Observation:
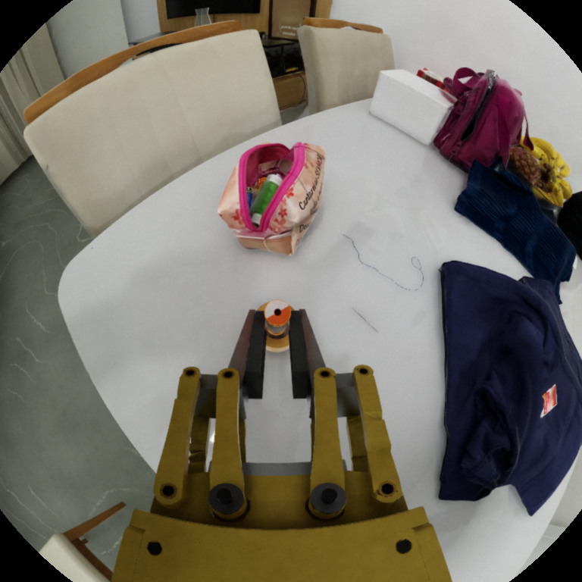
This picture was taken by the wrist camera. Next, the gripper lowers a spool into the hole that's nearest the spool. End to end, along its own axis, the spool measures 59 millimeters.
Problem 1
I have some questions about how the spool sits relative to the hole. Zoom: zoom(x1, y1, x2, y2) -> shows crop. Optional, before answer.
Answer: zoom(230, 270, 330, 370)
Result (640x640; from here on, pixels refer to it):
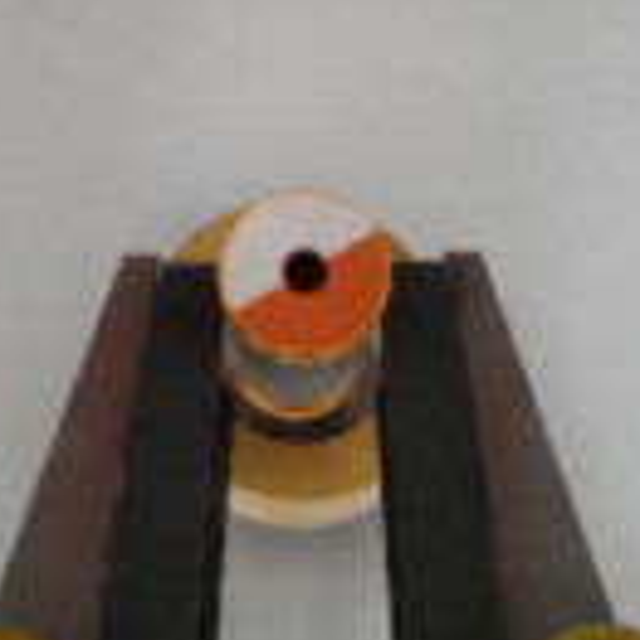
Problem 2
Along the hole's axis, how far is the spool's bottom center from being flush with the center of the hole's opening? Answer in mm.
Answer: 4.4 mm
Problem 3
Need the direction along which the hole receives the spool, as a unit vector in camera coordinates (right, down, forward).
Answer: [-0.08, 0.40, 0.91]
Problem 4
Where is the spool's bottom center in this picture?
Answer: [296, 355]
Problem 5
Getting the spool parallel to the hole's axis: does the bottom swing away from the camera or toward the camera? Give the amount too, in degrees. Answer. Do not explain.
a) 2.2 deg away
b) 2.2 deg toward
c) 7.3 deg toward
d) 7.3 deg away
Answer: c
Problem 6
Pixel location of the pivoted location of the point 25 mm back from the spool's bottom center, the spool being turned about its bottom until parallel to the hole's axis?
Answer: [302, 300]
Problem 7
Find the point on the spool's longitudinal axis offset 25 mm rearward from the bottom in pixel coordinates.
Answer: [299, 325]
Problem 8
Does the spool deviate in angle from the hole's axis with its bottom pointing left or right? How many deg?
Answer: 0.0 deg
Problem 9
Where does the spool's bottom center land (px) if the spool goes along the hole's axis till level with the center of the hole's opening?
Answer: [295, 363]
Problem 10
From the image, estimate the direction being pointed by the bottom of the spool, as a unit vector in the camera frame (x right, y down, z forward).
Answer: [-0.07, 0.28, 0.96]
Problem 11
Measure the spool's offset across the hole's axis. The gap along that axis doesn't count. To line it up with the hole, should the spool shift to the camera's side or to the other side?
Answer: the other side
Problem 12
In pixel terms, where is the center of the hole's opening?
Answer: [297, 345]
